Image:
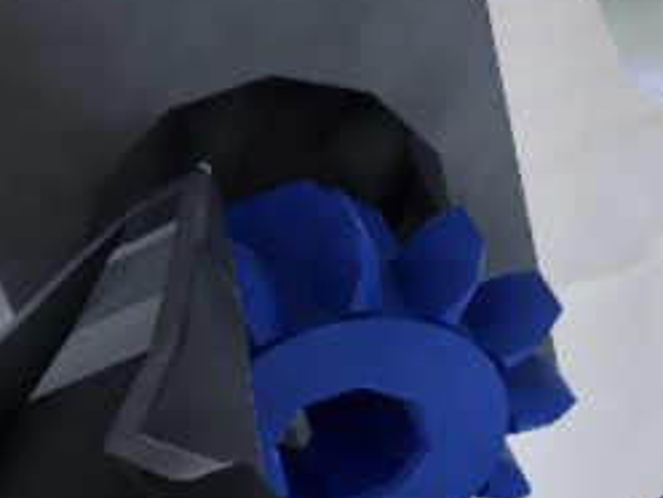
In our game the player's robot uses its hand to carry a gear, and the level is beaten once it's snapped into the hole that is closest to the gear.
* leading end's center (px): x=285, y=279
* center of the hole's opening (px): x=272, y=255
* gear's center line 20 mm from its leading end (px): x=326, y=387
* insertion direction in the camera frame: [-0.18, -0.46, 0.87]
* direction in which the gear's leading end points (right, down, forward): [-0.20, -0.54, 0.82]
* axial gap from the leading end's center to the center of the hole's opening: 2.0 mm
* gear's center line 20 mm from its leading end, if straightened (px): x=322, y=373
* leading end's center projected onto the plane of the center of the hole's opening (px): x=282, y=270
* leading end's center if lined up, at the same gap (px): x=275, y=264
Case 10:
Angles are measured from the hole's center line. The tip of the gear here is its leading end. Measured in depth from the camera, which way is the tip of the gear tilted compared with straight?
Toward the camera
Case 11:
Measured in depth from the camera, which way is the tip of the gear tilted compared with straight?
Toward the camera
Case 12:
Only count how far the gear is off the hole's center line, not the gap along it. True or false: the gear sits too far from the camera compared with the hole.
True
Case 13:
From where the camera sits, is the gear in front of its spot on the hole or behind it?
behind
